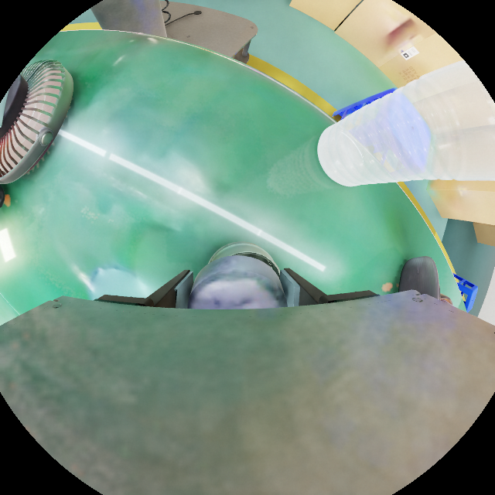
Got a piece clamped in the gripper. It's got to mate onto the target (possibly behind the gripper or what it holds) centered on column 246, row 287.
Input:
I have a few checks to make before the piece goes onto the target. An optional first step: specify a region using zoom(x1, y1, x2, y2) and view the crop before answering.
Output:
zoom(160, 190, 360, 390)
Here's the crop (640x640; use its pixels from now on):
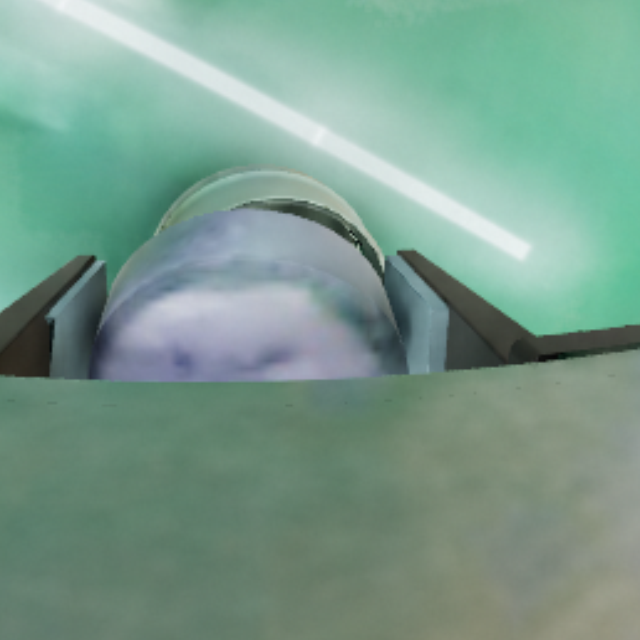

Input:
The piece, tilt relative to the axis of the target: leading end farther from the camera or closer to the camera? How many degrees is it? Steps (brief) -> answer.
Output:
Leading end at (247, 337)
10 mm back along its center line: (247, 367)
If it were straight, that would be at (253, 357)
The difference has a component of 8.4 px farther from the camera
At about 4.35 px/mm, that's 8.4 / 4.35 = 1.9 mm
Its tail end leans asin(1.9 / 10) = 11° that way, so its leading end points closer to the camera
Answer: Closer, 11°

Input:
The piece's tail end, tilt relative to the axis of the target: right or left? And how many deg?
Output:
Left, 11°

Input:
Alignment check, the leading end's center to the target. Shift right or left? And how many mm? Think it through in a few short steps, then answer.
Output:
Leading end at (247, 337), target at (275, 313)
Gap along the axis ≈ 12.8 mm
Pushed straight on, it lands at (240, 314)
Its miss has a component of 33.1 px left
Scale that way ≈ 4.25 px/mm
Offset = 33.1 / 4.25 = 7.8 mm
Answer: Right, 7.8 mm

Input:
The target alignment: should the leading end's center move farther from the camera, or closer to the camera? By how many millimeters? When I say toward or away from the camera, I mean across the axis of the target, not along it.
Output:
Farther, 2.7 mm

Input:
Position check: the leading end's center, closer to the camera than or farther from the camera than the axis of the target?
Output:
Closer
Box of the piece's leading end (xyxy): [105, 209, 390, 433]
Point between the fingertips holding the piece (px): (247, 319)
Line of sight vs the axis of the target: 24°
